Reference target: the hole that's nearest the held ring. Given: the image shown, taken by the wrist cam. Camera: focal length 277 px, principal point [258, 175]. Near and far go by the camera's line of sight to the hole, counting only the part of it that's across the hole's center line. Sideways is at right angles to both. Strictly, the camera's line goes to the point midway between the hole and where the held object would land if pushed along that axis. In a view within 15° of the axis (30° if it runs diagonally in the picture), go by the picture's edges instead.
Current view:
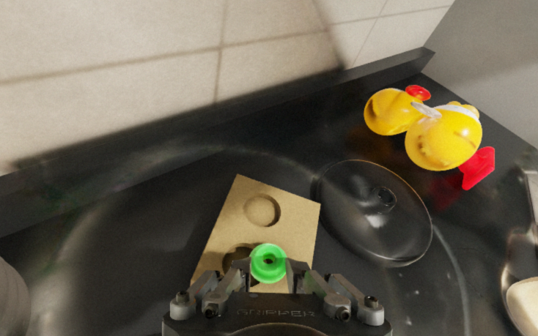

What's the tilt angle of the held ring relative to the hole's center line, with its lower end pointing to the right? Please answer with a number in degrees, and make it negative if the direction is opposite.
12
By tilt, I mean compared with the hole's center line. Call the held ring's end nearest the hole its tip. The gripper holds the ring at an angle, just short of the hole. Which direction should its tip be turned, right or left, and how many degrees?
Left, 12 degrees
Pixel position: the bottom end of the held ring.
[267, 264]
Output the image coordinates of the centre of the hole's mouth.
[244, 264]
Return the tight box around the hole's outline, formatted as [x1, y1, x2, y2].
[222, 242, 266, 287]
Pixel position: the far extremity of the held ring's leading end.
[276, 248]
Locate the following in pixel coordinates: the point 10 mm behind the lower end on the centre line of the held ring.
[268, 259]
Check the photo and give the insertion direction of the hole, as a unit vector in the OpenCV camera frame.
[-0.22, 0.61, 0.76]
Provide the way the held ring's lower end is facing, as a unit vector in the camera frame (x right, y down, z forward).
[-0.01, 0.65, 0.76]
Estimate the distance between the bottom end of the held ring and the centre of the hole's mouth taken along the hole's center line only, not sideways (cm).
0.5
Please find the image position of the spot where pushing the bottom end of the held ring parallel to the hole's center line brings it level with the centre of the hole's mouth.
[266, 266]
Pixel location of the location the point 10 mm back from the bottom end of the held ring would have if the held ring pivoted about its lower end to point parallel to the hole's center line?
[270, 259]
